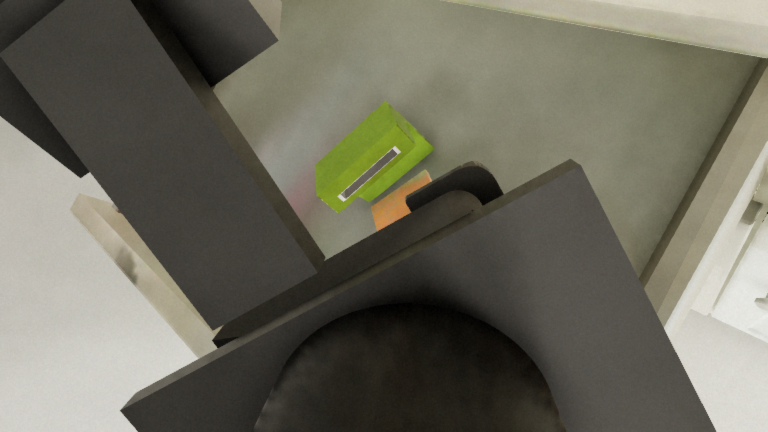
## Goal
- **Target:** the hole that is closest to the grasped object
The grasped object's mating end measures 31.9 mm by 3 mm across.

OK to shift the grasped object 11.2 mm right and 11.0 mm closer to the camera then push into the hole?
Not yet. That move goes the wrong way. Tilt the grasped object's back end 10° closer to the camera, pivoting on its leading end. Turn it 3° counterclockwise, as seen from its back end. Shift the grasped object 11.2 mm left and 11.0 mm closer to the camera. Then slide it straight in.
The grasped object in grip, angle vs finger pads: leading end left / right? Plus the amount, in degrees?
0°
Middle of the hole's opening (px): [368, 174]
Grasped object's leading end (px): [399, 190]
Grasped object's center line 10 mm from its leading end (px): [403, 203]
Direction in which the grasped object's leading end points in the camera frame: [-0.19, -0.66, 0.73]
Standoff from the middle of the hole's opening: 3.3 mm
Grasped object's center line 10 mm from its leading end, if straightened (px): [402, 200]
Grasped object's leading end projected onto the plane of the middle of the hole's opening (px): [397, 186]
